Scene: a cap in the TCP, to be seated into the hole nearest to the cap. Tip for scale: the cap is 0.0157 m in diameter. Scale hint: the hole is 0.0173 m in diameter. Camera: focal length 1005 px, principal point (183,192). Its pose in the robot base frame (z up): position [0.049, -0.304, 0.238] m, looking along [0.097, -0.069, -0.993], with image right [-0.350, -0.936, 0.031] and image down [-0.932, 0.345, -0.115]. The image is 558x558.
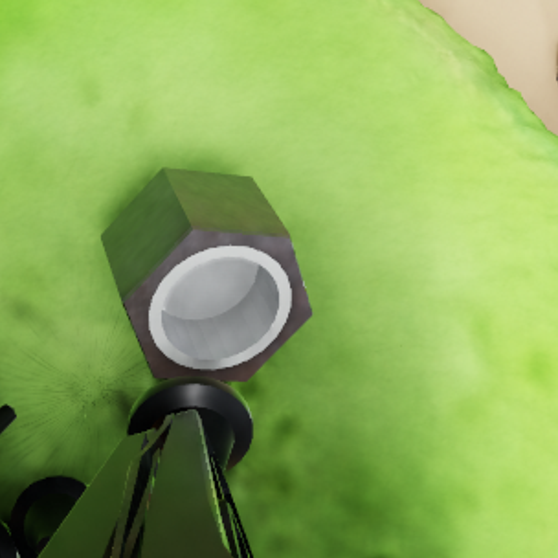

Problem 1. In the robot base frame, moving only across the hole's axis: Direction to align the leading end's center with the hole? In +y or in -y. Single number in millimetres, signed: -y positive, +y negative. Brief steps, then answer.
Move right ≈ 9.6 mm, along [0.04, -1.00, 0.03]
Move away from the camera ≈ -1.0 mm, along [-0.81, -0.05, -0.59]
y: 9.6 × -1.0 + -1.0 × -0.05 = -9.5 mm
=> 9.5
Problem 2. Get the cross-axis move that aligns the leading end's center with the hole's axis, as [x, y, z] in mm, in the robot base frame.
[1.2, -9.6, 0.9]
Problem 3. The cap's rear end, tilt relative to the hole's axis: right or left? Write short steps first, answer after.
Leading end at (189,420)
10 mm back along its center line: (193,476)
If it were straight, that would be at (209,474)
The difference has a component of 14.9 px left
At about 8.46 px/mm, that's 14.9 / 8.46 = 1.8 mm
Its rear end leans asin(1.8 / 10) = 10° that way, so its leading end points right
=> Left
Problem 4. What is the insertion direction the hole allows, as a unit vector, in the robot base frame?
[0.59, 0.00, -0.81]
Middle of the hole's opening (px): (221,309)
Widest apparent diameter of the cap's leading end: 124 px
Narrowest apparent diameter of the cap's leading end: 96 px
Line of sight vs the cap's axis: 41 deg
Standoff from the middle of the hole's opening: 17.2 mm
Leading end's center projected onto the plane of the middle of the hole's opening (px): (160,341)
